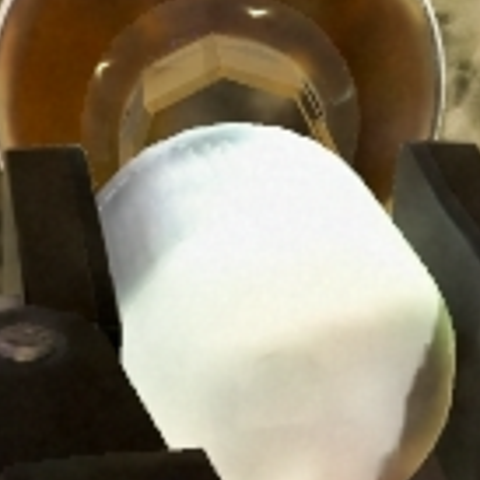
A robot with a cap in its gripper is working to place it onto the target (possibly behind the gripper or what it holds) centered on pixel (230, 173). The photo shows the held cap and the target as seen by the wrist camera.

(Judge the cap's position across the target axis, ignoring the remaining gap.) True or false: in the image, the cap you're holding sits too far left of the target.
True
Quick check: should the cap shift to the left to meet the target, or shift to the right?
It should shift to the right.
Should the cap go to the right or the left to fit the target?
It should go to the right.
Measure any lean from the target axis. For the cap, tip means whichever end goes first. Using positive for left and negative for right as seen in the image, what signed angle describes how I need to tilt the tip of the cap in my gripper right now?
-6°
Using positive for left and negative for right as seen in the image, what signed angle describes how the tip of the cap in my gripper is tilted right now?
6°
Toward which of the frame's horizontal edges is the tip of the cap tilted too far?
Toward the top edge
